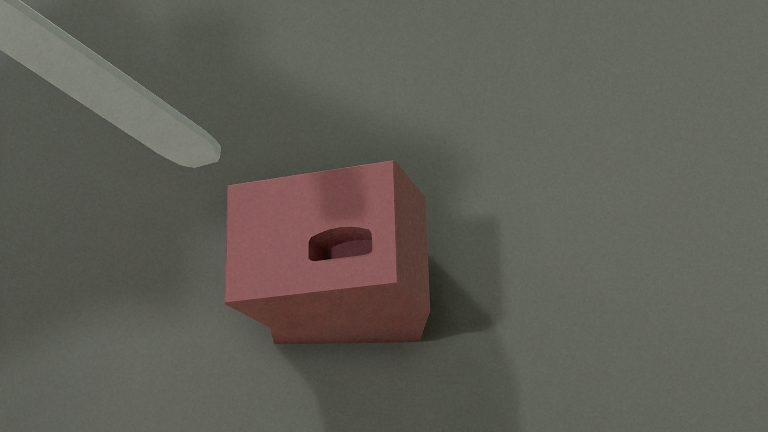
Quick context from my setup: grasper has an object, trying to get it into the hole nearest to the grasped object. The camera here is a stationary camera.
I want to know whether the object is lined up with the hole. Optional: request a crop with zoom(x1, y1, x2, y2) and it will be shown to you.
zoom(50, 0, 460, 410)
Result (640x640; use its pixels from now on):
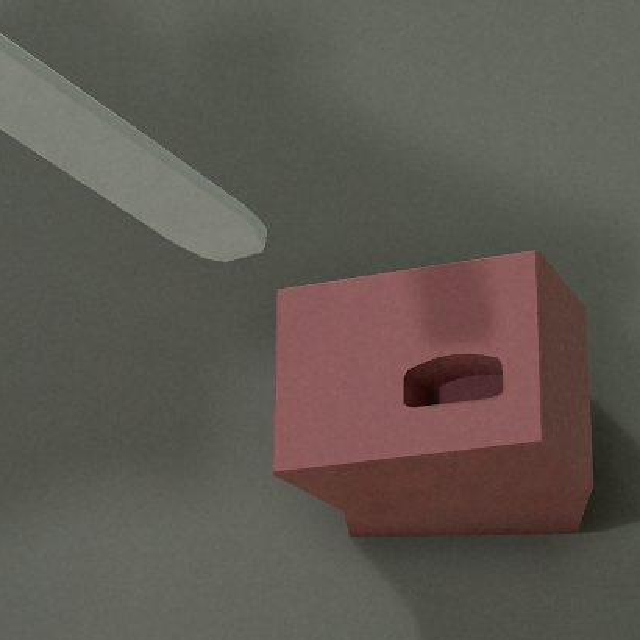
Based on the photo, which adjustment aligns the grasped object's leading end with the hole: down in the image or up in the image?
down
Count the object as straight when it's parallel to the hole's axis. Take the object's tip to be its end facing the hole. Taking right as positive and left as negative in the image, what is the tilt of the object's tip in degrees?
11.5°
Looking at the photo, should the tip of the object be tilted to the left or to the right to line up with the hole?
To the left.
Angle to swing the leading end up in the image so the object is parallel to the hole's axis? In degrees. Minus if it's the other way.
5.7
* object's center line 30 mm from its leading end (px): (70,131)
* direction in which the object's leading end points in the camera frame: [0.49, 0.38, 0.78]
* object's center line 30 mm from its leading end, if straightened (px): (112,146)
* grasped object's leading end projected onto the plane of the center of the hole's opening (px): (410,378)
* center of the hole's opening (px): (452,378)
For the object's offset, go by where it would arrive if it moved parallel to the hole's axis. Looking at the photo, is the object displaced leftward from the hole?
Yes
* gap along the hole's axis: 55 mm
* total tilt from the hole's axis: 12.8°
